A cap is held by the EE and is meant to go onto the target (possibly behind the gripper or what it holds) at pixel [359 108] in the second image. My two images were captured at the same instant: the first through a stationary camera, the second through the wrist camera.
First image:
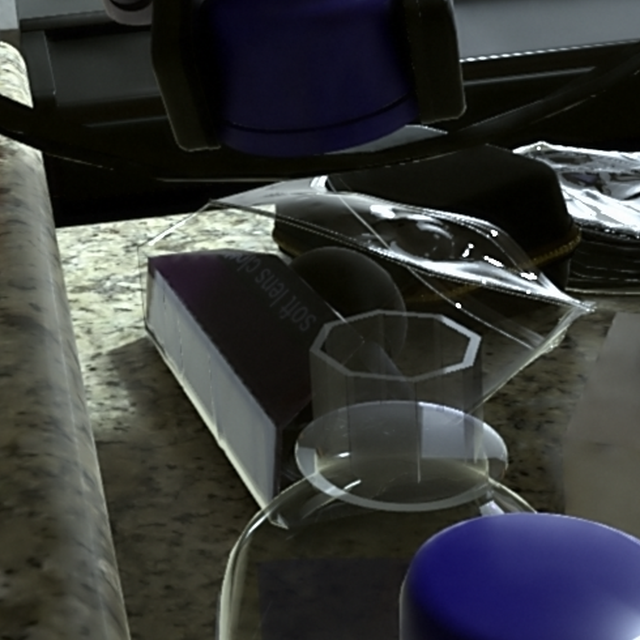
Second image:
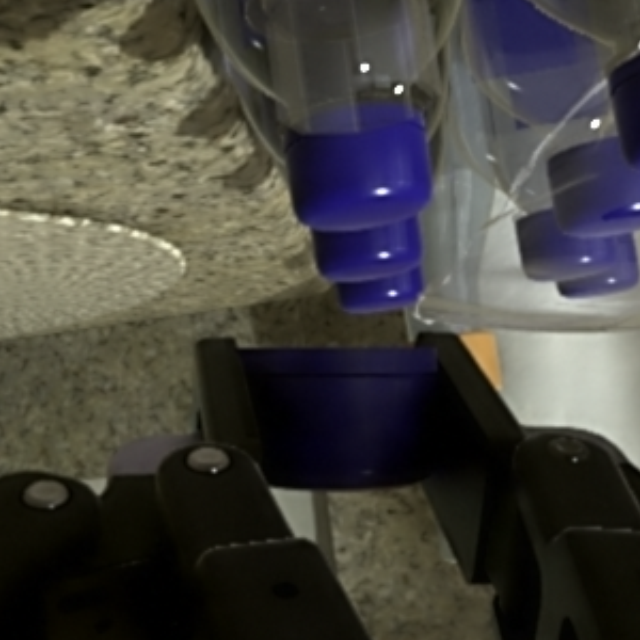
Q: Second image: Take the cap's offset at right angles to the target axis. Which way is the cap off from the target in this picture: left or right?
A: left
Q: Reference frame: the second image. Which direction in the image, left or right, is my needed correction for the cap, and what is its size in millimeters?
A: Right, 9.1 mm
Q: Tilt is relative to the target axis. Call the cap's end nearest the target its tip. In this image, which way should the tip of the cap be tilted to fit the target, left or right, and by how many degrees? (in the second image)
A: Left, 7 degrees
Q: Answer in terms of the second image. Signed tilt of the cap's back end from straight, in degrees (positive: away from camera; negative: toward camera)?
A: +5°
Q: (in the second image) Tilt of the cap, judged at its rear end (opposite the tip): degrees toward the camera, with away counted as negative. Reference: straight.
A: -5°
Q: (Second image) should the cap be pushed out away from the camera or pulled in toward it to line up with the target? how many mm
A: pushed out away from the camera, 2.6 mm
